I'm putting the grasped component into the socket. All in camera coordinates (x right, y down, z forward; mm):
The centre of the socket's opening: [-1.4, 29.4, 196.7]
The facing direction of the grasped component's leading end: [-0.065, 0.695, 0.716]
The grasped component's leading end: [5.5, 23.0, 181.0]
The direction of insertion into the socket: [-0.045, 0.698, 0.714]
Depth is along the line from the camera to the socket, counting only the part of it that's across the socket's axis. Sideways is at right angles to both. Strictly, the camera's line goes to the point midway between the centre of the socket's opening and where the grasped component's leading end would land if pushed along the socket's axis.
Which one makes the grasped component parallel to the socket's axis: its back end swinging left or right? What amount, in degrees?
left, 1 degree
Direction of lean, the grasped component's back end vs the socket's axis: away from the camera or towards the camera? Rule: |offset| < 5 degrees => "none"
none
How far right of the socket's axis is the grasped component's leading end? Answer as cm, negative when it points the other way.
+0.67
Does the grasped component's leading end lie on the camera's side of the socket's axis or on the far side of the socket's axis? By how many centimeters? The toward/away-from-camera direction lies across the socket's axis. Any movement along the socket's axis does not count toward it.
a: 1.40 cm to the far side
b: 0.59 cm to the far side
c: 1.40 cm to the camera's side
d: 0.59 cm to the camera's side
d
